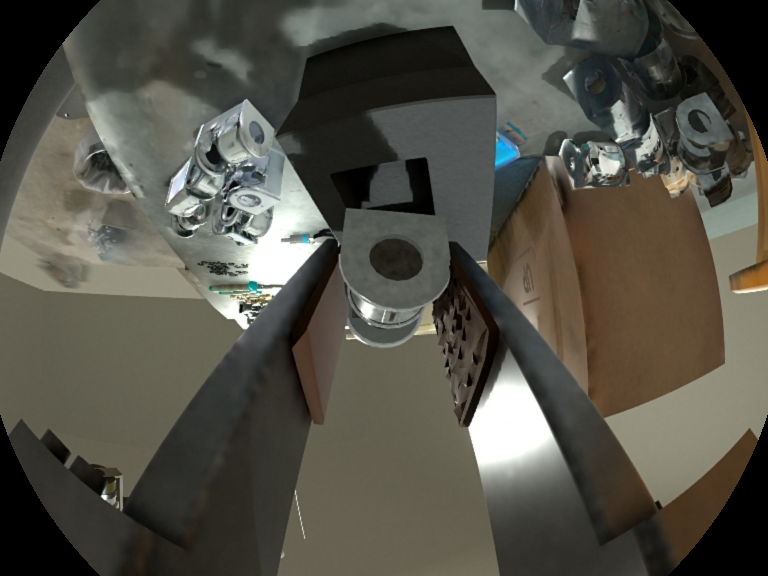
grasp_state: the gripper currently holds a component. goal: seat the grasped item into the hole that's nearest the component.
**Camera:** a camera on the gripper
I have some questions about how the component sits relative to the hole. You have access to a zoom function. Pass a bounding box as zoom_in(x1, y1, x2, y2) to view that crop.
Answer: zoom_in(200, 10, 530, 340)
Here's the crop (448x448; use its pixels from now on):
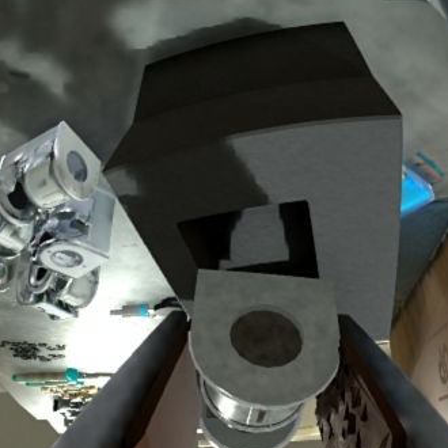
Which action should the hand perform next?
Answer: Twist the component 19 degrees counterclockwise, as seen from its tail end. Then guide it straight in.
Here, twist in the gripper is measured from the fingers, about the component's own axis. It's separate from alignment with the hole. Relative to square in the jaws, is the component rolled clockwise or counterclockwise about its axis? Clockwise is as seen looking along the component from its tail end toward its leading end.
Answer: Clockwise
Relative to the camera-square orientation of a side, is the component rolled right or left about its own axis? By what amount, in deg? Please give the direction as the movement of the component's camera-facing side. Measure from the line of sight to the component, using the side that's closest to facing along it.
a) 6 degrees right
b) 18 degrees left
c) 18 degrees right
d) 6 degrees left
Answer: a
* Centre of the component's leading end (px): (256,324)
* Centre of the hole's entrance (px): (257,266)
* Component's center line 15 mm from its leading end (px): (256,378)
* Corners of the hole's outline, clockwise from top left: (175,222), (307,199), (323,305), (222,316)
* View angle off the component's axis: 55 degrees
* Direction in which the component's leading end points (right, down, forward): [0.02, -0.89, 0.45]
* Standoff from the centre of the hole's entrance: 19.5 mm
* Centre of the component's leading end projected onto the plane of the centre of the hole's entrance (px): (258,267)
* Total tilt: 2 degrees
